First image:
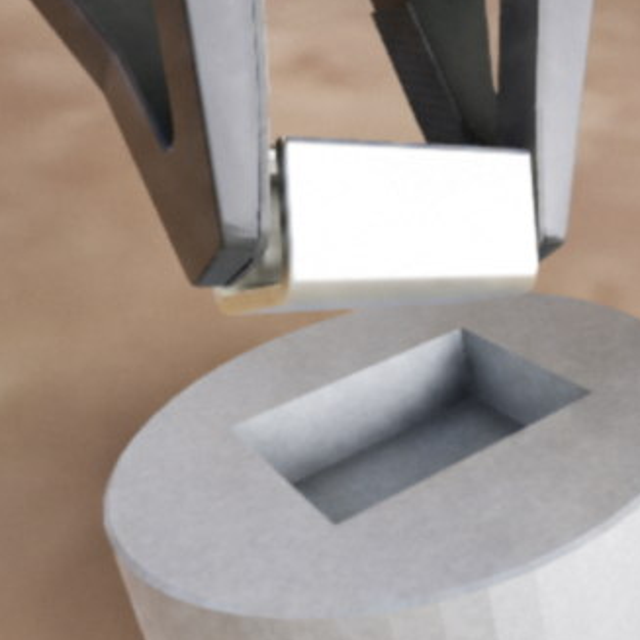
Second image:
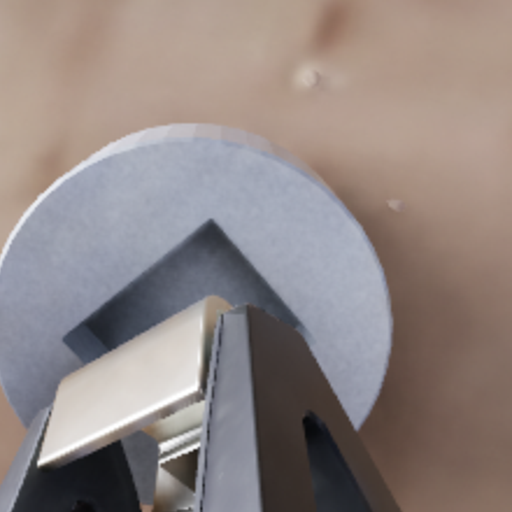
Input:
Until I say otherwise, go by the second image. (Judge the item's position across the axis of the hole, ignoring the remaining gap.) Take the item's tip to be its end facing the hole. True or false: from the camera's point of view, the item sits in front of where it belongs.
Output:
True

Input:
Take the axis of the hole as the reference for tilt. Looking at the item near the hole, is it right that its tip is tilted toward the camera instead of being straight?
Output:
Yes

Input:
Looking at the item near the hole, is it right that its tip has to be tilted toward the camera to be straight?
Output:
No

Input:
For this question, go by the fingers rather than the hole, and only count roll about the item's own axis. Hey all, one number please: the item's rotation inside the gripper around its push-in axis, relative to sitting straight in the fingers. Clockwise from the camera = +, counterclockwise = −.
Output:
-1.9°
